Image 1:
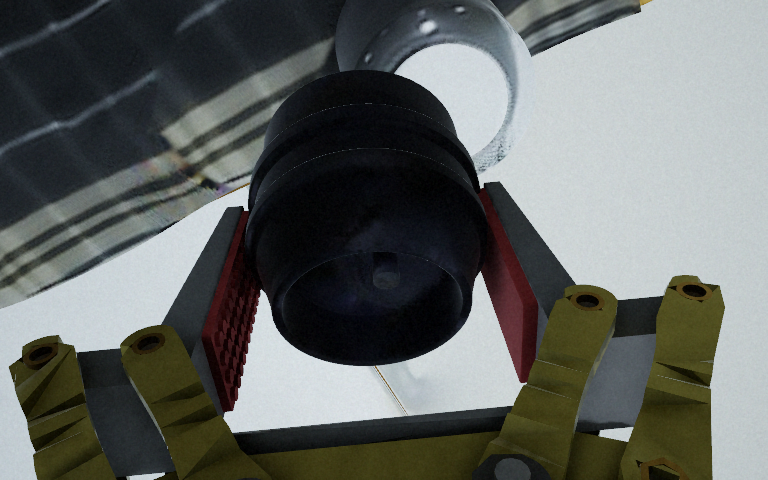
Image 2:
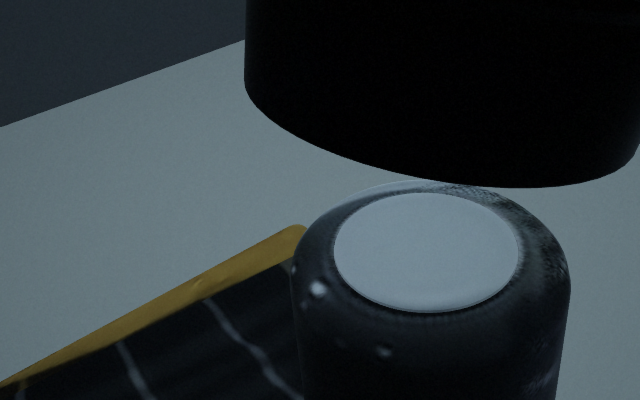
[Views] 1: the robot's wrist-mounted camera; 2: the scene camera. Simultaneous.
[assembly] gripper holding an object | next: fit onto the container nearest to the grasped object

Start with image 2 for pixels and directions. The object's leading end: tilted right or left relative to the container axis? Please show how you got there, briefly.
Leading end at (432, 94)
10 mm back along its center line: (446, 31)
If it were straight, that would be at (432, 32)
The difference has a component of 14.3 px right
At about 6.89 px/mm, that's 14.3 / 6.89 = 2.1 mm
Its rear end leans asin(2.1 / 10) = 12° that way, so its leading end points left
Final answer: Left
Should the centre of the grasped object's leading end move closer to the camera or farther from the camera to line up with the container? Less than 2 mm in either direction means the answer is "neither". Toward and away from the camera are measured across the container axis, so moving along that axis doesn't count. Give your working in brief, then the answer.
Image 2: leading end at (432, 94), container at (421, 244)
Image 1: leading end at (361, 154), container at (445, 106)
Let g be the gap along the axis, d the offset away from image 2's camera, and s the offset to the right in image 2
s ≈ 2.4 mm
In image 2 it looks 23.7 mm out along the axis: 0.76 g + 0.65 d - 0.01 s = 23.7
In image 1 it looks -29.1 mm across the axis (right is positive): 0.77 d - 0.64 s = -29.1
Solving: g = 61.8 mm, d = -35.8 mm
Final answer: Farther
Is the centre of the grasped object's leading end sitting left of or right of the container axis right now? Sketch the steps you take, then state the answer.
Leading end at (432, 94), container at (421, 244)
Gap along the axis ≈ 61.6 mm
Pushed straight on, it lands at (432, 347)
Its miss has a component of 9.8 px right
Scale that way ≈ 4.03 px/mm
Offset = 9.8 / 4.03 = 2.4 mm
Final answer: Right
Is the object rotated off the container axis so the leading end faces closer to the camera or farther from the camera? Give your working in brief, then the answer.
If it were straight, the object would be seen about 65° from end-on
It's seen about 71° from end-on
Its rear end leans 71 - 65 = 6° farther from the camera, so its leading end points closer to the camera
Final answer: Closer
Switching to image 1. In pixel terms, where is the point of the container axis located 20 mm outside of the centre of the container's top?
(452, 125)
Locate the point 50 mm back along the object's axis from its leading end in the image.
(370, 278)
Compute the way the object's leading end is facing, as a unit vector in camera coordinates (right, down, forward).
[-0.07, -0.73, 0.68]
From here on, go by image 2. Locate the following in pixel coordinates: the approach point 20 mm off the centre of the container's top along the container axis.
(420, 185)
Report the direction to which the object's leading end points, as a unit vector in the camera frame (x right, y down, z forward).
[-0.10, 0.85, 0.52]
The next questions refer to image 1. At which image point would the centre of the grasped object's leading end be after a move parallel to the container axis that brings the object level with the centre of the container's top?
(358, 86)
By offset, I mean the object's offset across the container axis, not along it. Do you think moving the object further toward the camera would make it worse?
Yes
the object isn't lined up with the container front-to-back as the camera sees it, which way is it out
forward, toward the camera
